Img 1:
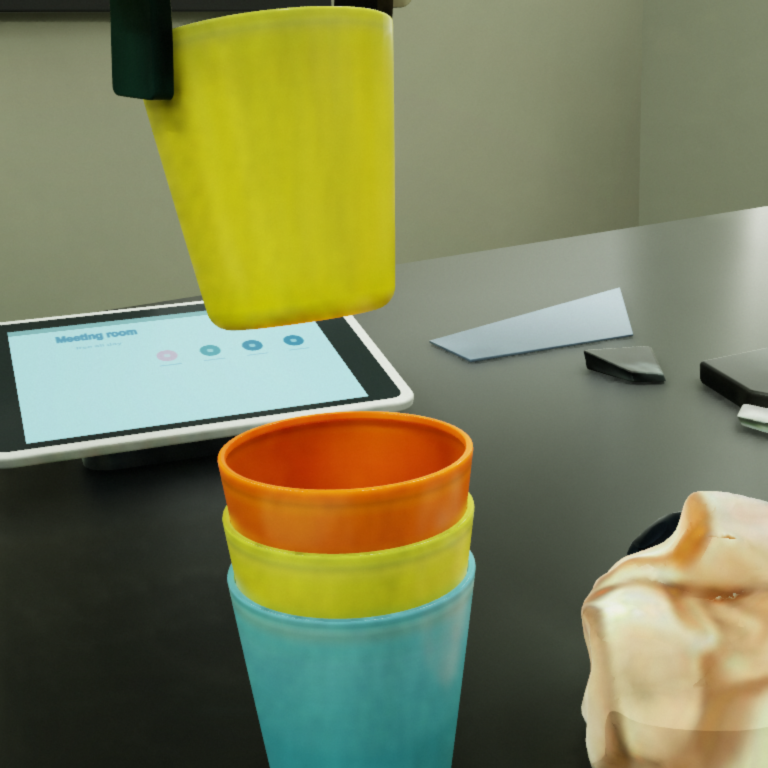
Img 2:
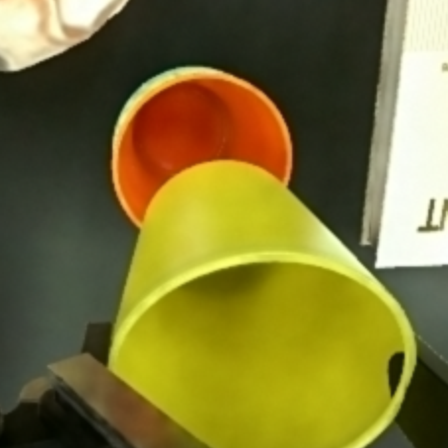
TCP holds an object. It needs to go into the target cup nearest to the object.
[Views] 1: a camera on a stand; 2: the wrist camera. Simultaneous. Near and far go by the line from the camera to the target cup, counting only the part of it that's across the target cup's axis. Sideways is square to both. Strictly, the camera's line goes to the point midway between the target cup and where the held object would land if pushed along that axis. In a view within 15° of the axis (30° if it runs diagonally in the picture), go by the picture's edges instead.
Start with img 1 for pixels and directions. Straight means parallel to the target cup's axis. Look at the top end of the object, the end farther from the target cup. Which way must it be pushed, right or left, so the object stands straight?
Right

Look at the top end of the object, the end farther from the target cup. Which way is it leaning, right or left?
Left

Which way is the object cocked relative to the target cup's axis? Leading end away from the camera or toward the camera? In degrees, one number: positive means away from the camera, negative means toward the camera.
-9

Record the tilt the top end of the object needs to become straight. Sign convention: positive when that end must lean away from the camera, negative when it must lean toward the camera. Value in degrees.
-9°

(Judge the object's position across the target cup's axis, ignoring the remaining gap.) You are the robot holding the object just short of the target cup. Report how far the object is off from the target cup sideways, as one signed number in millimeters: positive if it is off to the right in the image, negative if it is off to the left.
-10 mm

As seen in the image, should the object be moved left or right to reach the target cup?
Right

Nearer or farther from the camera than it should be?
farther

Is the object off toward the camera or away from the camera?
away from the camera
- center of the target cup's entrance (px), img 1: (345, 446)
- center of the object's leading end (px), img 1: (304, 319)
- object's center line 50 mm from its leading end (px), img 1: (279, 153)
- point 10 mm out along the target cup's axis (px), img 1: (344, 415)
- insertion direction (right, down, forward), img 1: [0.04, 0.96, 0.26]
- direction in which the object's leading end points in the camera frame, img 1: [0.14, 0.98, 0.12]
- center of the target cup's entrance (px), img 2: (202, 166)
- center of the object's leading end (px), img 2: (217, 225)
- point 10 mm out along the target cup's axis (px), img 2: (205, 171)
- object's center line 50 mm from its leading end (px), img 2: (237, 304)
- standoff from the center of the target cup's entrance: 38 mm
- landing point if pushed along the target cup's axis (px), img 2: (203, 198)
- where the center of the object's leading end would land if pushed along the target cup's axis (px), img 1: (311, 439)
